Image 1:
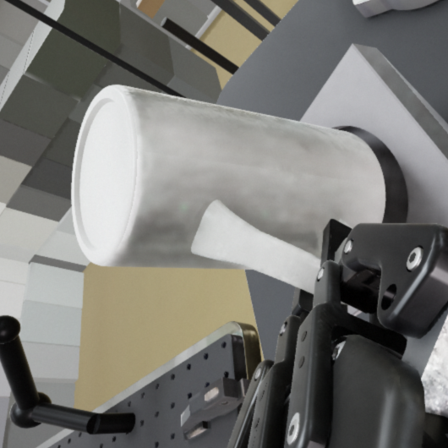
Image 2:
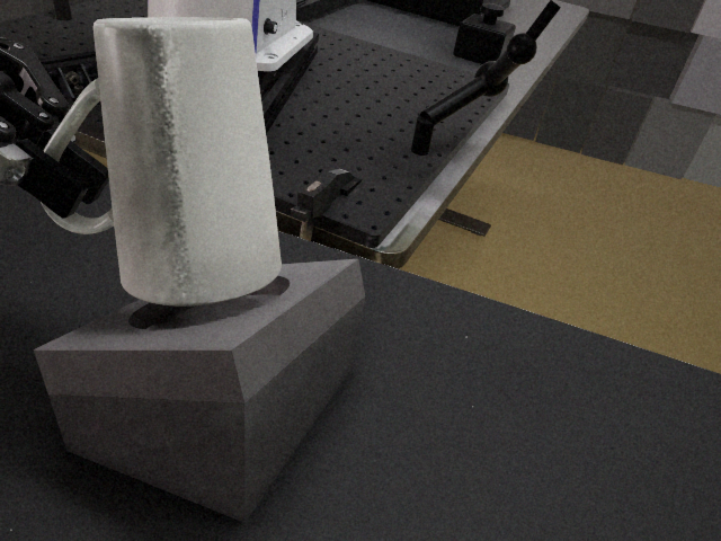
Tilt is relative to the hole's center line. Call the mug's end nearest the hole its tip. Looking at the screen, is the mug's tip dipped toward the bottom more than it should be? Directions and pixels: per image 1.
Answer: Yes
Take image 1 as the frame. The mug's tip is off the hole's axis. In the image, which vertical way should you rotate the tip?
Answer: Up
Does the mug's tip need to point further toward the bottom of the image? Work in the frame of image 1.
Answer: No
